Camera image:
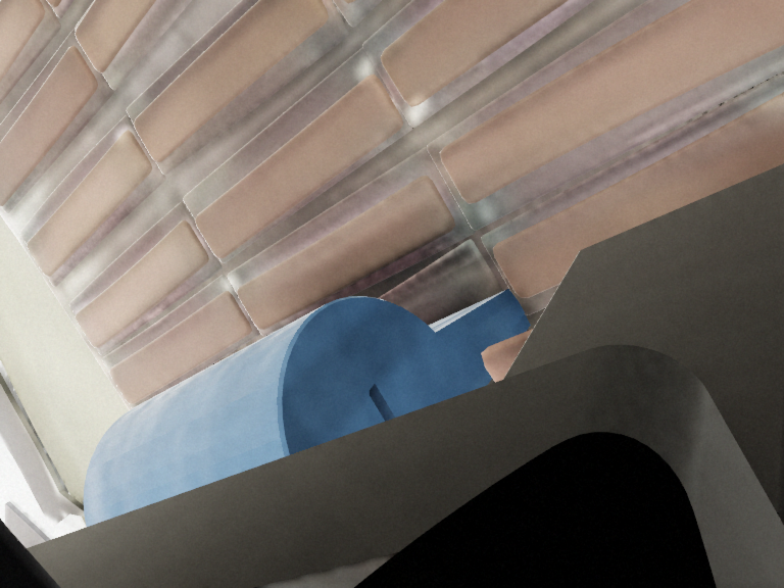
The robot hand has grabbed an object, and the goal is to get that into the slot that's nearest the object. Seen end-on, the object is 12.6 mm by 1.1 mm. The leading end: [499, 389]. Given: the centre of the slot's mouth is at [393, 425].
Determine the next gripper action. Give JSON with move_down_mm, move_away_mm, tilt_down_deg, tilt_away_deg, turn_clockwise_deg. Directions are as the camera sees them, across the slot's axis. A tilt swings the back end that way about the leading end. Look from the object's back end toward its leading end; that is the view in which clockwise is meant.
{"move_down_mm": -0.3, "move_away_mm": 2.0, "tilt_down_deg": 0, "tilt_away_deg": -9, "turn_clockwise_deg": 12}
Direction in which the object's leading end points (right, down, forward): [-0.77, 0.35, 0.54]
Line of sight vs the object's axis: 61 degrees
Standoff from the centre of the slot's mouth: 22.8 mm
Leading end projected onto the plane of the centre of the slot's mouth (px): [385, 430]
